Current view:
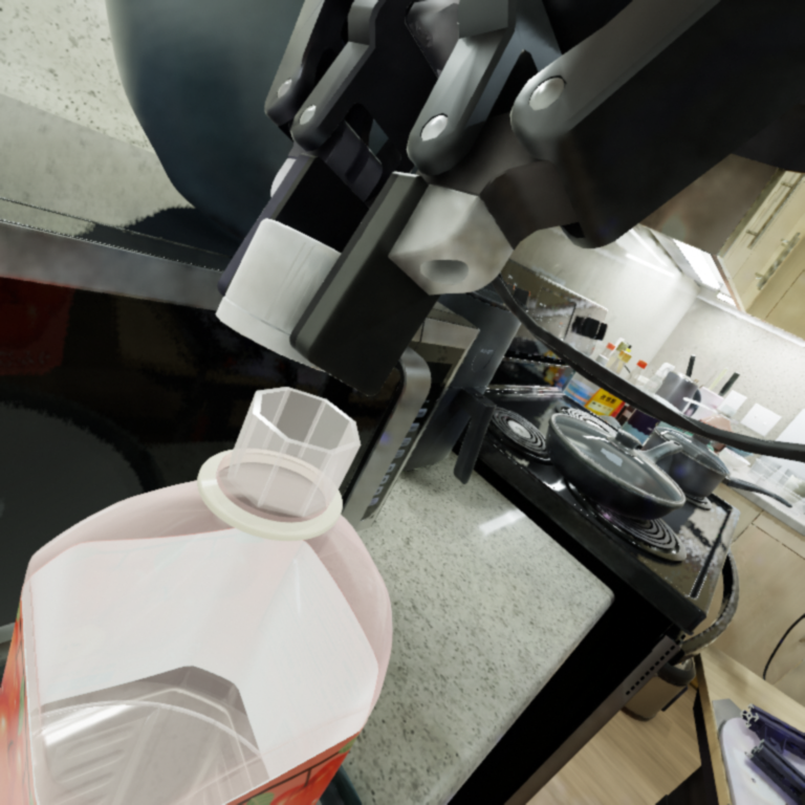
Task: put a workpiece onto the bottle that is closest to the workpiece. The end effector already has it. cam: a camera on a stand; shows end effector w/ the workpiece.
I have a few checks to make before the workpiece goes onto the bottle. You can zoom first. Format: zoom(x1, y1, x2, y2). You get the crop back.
zoom(90, 210, 440, 560)
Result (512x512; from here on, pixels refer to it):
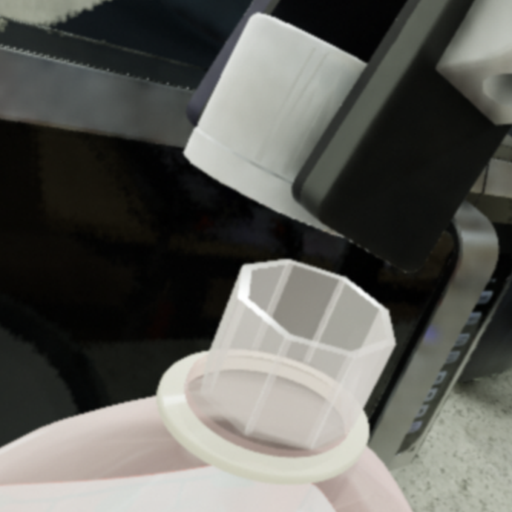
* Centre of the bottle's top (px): x=319, y=304
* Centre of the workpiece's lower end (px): x=287, y=203
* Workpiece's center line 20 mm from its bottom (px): x=344, y=82
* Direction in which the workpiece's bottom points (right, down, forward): [-0.46, 0.88, 0.16]
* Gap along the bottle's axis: 9.6 mm
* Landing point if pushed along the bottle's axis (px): x=266, y=256
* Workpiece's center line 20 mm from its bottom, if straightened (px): x=336, y=81
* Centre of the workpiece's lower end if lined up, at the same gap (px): x=343, y=250
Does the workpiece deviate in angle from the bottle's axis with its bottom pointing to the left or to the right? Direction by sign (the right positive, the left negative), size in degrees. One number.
-2
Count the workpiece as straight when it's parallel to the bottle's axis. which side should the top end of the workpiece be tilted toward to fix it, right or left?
left
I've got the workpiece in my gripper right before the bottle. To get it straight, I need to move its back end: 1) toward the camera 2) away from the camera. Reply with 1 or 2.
1
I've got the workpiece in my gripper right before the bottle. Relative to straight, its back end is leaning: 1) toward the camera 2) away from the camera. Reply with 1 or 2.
2
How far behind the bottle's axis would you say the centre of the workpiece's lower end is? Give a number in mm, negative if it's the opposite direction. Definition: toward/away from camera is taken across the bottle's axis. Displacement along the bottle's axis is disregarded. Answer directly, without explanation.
8.3
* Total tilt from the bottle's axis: 12°
